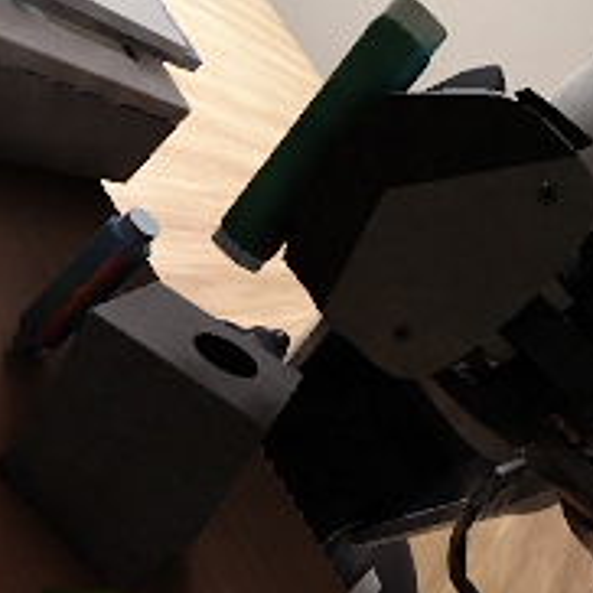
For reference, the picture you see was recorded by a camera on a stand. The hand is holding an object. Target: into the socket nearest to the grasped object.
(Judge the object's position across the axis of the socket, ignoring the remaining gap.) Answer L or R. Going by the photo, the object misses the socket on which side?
L
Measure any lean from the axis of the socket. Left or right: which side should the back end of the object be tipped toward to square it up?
Left
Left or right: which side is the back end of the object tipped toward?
Right
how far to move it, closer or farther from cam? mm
farther, 6.5 mm
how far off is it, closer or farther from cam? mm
closer, 6.5 mm
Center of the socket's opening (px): (226, 354)
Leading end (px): (234, 254)
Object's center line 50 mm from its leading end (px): (370, 81)
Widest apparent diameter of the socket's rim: 74 px
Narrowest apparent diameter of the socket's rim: 29 px
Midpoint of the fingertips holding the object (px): (324, 119)
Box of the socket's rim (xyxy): [193, 333, 258, 378]
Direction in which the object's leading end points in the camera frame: [-0.63, 0.73, 0.26]
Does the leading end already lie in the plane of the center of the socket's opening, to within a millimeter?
No
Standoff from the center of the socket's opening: 27.0 mm
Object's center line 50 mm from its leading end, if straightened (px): (344, 61)
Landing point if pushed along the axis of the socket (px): (184, 342)
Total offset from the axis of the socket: 12.8 mm
